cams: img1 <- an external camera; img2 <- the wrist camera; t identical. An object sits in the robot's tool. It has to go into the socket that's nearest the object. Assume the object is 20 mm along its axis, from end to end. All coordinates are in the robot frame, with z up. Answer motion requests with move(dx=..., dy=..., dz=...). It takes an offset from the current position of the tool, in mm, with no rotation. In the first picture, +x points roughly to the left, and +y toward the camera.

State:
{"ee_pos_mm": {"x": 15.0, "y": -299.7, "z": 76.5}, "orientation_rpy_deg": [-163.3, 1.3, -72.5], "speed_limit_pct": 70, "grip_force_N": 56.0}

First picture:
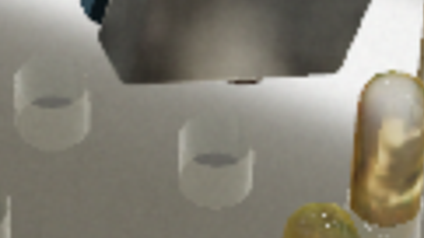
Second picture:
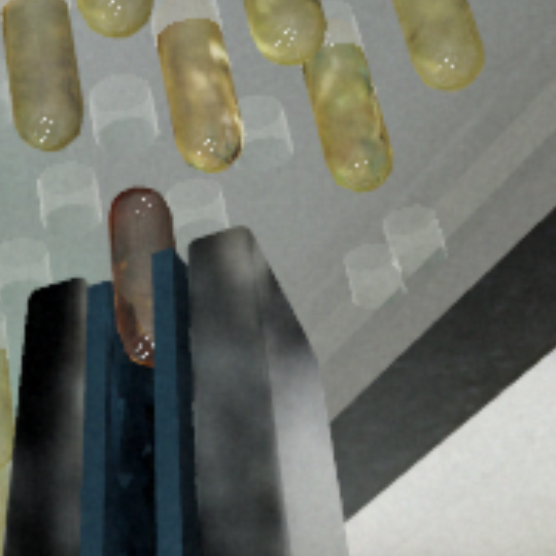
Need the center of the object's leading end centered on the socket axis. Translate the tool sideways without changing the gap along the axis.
move(dx=1.5, dy=-0.1, dz=0.0)
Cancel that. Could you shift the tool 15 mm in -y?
move(dx=0.0, dy=-15.0, dz=0.0)
